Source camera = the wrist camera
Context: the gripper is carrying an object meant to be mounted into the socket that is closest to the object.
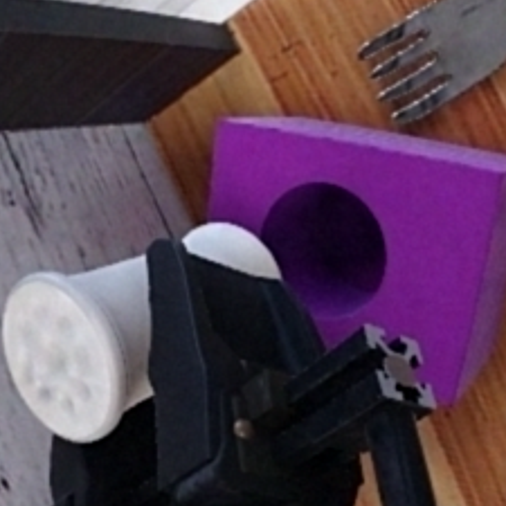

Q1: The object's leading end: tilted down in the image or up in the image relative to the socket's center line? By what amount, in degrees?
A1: 0°
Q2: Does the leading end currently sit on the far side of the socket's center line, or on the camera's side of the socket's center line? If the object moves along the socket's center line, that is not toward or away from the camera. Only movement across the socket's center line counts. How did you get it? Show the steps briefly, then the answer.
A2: Leading end at [229, 289], socket at [320, 252]
Gap along the axis ≈ 19.6 mm
Pushed straight in, it lands at [273, 271]
Its miss has a component of 50.9 px away from the camera
Scale that way ≈ 3.62 px/mm
Offset = 50.9 / 3.62 = 14.1 mm
=> Far side
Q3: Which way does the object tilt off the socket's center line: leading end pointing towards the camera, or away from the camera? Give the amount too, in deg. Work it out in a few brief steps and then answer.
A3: Leading end at [229, 289]
50 mm back along its center line: [55, 360]
If it were straight, that would be at [64, 354]
The difference has a component of 10.6 px away from the camera
At about 3.7 px/mm, that's 10.6 / 3.7 = 2.9 mm
Its tail end leans asin(2.9 / 50) = 3° that way, so its leading end points towards the camera
=> Towards, 3°
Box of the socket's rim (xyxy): [260, 182, 385, 320]
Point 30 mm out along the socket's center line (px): [253, 279]
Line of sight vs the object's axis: 39°
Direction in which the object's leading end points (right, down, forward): [0.59, -0.20, 0.78]
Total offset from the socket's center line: 14.1 mm
